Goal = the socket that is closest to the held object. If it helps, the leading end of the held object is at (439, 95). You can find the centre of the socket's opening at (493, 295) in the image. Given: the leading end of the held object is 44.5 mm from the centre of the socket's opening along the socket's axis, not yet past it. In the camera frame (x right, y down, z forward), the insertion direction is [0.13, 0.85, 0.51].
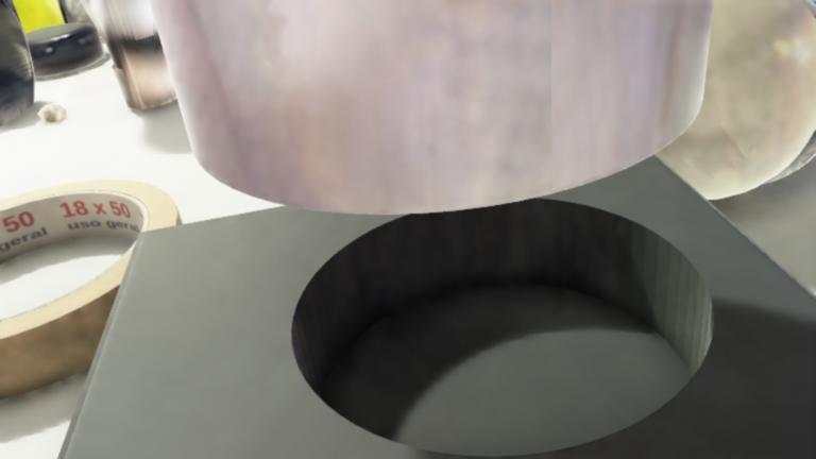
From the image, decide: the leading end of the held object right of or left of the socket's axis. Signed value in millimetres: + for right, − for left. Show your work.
Bottom at (439, 95), socket at (493, 295)
Gap along the axis ≈ 44.5 mm
Pushed straight in, it lands at (463, 312)
Its miss has a component of 31.2 px left
Scale that way ≈ 5.09 px/mm
Offset = 31.2 / 5.09 = 6.1 mm
So: -6.1

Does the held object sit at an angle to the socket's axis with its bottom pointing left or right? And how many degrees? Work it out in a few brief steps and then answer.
Bottom at (439, 95)
10 mm back along its center line: (433, 34)
If it were straight, that would be at (432, 34)
The difference has a component of 0.8 px right
At about 6.43 px/mm, that's 0.8 / 6.43 = 0.1 mm
Its tail end leans asin(0.1 / 10) = 1° that way, so its bottom points left
So: left, 1 degree

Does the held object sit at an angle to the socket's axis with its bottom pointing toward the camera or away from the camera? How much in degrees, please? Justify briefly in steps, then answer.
Bottom at (439, 95)
10 mm back along its center line: (433, 34)
If it were straight, that would be at (432, 34)
The difference has a component of 0.1 px away from the camera
At about 1.78 px/mm, that's 0.1 / 1.78 = 0.1 mm
Its tail end leans asin(0.1 / 10) = 1° that way, so its bottom points toward the camera
So: toward, 1 degree

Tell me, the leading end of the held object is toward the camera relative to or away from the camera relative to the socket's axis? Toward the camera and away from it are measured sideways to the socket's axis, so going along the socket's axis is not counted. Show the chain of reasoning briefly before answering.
Bottom at (439, 95), socket at (493, 295)
Gap along the axis ≈ 44.5 mm
Pushed straight in, it lands at (463, 312)
Its miss has a component of 13.5 px toward the camera
Scale that way ≈ 3.08 px/mm
Offset = 13.5 / 3.08 = 4.4 mm
So: toward
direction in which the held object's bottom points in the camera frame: [0.11, 0.86, 0.50]
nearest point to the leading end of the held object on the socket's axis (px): (475, 82)
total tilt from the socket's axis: 1 degree
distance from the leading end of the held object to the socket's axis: 7.5 mm
